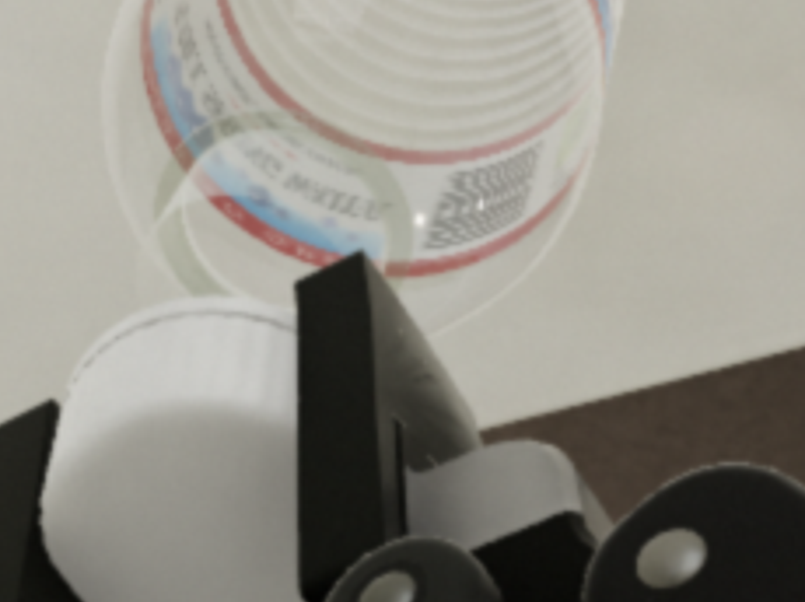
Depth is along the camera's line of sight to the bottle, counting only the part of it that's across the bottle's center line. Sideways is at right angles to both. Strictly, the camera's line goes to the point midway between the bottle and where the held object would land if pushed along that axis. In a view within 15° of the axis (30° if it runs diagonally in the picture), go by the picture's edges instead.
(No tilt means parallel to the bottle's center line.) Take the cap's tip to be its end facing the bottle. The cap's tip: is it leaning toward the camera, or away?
away
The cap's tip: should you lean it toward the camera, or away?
toward
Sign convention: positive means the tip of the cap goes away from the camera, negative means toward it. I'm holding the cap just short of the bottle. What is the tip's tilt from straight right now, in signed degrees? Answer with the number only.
7
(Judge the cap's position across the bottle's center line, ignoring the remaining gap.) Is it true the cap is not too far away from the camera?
Yes
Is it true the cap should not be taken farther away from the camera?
No
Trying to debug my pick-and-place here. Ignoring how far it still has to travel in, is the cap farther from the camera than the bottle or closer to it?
Closer
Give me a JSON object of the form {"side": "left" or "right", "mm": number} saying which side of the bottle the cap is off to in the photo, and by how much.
{"side": "right", "mm": 3.5}
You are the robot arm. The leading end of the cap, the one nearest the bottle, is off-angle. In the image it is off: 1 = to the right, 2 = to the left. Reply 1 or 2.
2
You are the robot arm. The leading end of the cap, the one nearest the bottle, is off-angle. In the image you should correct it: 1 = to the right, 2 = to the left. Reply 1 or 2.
1
